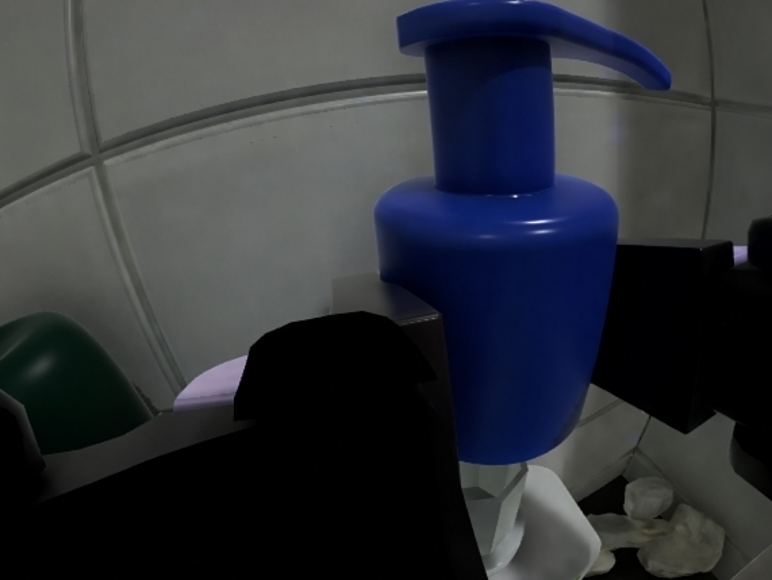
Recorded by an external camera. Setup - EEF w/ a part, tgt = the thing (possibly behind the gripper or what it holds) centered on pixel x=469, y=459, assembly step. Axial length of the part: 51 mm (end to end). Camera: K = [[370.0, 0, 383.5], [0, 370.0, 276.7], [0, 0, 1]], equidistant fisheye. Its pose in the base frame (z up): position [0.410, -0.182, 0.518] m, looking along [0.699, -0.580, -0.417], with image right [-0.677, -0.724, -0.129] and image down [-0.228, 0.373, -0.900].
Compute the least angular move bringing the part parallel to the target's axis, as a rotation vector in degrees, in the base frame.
[0, 1, 0]
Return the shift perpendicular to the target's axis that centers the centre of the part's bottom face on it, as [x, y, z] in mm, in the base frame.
[4.8, -2.0, 0.0]
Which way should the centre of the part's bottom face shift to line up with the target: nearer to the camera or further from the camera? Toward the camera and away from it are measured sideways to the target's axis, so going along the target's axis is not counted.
further
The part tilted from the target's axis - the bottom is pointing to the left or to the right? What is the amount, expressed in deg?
left, 1°
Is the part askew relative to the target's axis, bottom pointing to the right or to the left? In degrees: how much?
left, 1°
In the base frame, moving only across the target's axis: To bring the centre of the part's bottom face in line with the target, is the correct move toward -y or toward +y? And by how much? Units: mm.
-y, 2 mm
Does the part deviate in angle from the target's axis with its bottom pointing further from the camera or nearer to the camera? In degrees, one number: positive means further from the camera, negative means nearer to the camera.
0
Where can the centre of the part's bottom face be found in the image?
(489, 388)
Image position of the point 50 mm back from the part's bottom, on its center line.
(483, 28)
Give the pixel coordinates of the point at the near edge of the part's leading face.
(487, 467)
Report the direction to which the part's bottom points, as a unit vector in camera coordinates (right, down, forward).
[0.11, 0.90, 0.43]
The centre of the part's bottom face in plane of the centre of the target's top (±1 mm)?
no
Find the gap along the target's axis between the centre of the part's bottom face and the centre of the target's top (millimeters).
25 mm
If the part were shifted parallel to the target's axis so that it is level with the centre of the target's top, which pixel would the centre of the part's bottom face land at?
(482, 476)
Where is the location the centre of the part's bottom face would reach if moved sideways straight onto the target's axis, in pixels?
(472, 370)
